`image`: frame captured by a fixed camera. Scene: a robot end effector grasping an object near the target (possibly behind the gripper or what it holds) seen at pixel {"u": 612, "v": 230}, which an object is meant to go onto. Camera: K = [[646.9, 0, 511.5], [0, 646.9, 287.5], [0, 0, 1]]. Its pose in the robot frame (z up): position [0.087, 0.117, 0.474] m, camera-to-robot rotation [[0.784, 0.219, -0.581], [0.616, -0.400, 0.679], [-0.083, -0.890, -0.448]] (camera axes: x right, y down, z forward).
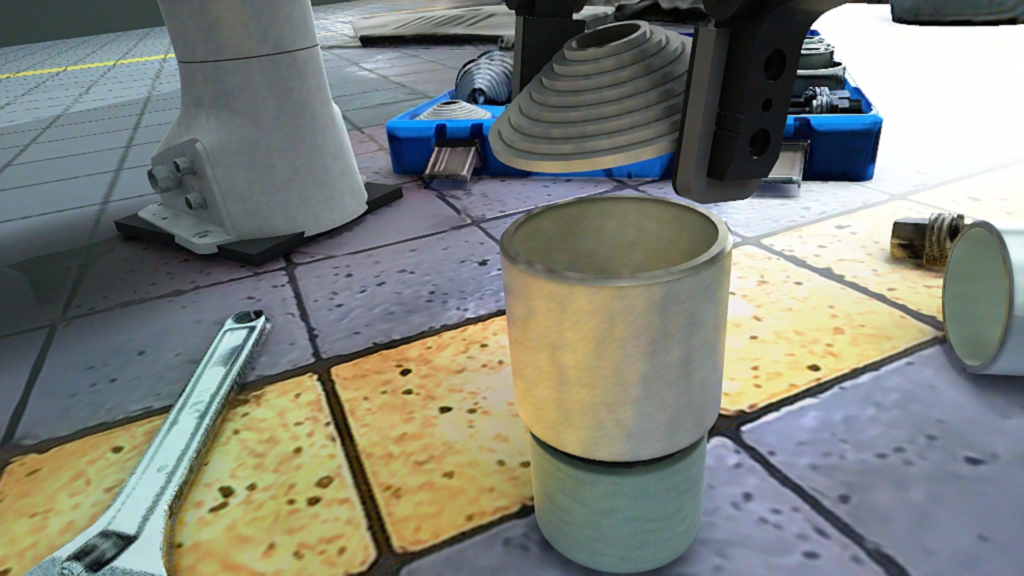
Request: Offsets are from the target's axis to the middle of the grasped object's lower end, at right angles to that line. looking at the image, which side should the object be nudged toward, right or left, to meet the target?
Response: left

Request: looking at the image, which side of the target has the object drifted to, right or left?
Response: right

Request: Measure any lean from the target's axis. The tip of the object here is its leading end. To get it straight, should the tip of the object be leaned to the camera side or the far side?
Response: Lean it 8° to the camera side.

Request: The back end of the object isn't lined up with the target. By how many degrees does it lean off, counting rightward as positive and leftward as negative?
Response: -10°

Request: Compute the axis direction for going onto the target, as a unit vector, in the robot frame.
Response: [0.00, 0.00, -1.00]

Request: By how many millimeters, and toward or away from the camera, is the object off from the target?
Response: 3 mm away from the camera.

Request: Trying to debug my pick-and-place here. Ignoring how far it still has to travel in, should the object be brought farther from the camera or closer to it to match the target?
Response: Closer

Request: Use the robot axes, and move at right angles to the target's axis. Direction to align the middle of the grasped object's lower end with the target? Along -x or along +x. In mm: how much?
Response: -x, 1 mm

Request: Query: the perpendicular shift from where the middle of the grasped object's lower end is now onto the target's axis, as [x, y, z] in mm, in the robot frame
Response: [-0.8, -3.5, 0.0]

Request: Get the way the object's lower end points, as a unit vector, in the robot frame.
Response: [0.08, 0.20, -0.98]

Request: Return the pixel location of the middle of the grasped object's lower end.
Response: [620, 111]

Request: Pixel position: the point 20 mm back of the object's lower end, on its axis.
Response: [606, 39]

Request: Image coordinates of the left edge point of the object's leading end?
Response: [493, 139]

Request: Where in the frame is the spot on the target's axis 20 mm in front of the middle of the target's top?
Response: [611, 165]

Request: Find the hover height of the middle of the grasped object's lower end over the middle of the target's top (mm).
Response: 35 mm

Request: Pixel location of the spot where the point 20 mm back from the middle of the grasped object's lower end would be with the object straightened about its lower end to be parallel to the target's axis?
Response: [619, 35]

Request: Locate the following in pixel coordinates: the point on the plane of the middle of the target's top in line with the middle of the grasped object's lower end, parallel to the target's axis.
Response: [621, 227]
